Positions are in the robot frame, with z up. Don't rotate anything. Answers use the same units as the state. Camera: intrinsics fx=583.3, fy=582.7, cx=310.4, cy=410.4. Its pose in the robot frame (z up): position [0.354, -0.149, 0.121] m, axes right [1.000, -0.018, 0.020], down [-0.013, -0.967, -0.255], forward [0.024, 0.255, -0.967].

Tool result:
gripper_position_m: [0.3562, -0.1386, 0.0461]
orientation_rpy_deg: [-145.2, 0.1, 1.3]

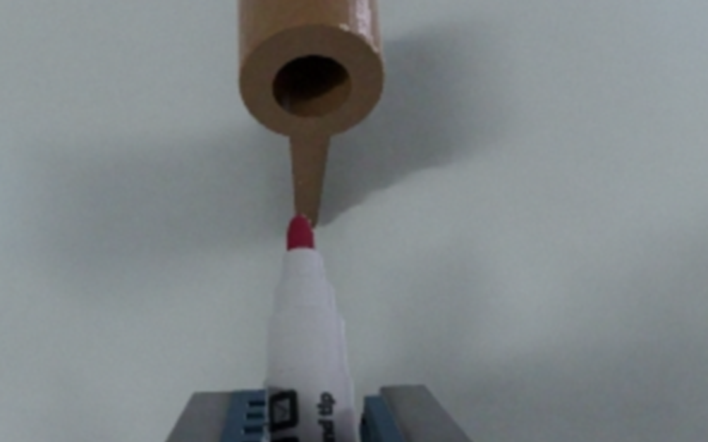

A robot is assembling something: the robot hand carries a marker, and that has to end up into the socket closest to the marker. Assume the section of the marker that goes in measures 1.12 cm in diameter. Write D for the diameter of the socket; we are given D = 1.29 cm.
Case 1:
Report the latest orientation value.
[-145.2, 0.1, 1.3]
